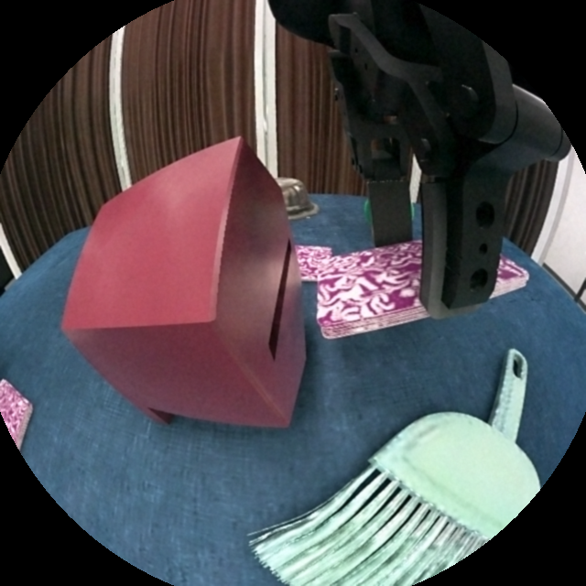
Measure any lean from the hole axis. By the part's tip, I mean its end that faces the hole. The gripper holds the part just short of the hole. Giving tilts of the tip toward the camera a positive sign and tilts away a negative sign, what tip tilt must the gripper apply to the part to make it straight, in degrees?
+2°
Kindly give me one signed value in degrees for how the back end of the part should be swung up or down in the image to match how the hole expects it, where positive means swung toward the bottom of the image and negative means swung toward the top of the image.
+5°
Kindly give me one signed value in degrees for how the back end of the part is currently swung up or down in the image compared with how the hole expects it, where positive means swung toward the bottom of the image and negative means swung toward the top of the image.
-5°
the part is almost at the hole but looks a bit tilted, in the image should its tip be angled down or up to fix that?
its tip should be angled up.
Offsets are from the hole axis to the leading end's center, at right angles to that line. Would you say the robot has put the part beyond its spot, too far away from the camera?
Yes
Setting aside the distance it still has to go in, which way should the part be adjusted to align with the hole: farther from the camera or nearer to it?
Nearer
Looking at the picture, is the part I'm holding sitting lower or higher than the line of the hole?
lower
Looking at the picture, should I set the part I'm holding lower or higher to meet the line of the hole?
higher
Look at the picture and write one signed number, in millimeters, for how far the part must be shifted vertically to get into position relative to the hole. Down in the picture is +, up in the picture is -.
-4.8 mm
